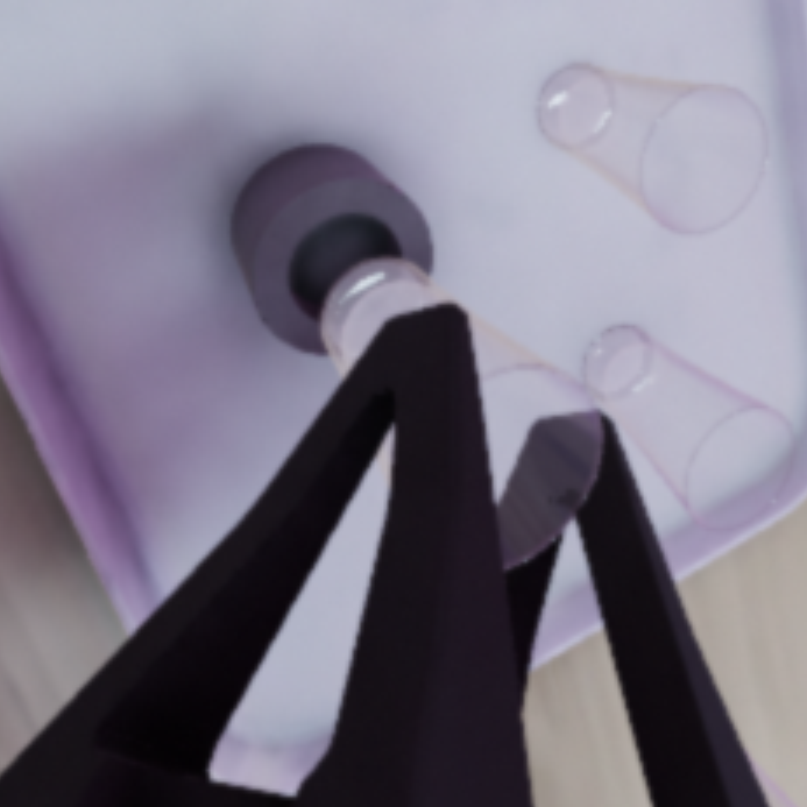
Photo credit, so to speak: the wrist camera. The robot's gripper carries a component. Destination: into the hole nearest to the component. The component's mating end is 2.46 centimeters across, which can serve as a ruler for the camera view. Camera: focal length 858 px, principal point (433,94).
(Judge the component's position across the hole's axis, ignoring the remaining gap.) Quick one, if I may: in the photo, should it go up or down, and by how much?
Up, 2.7 mm
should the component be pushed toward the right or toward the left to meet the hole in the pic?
toward the left
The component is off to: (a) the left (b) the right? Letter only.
b
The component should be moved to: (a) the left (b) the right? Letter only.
a
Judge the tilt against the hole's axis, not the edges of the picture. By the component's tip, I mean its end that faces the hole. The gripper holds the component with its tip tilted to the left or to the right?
The tip is tilted to the left.
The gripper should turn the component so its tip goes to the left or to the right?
So the tip goes to the right.
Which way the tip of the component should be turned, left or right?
It should be turned to the right.
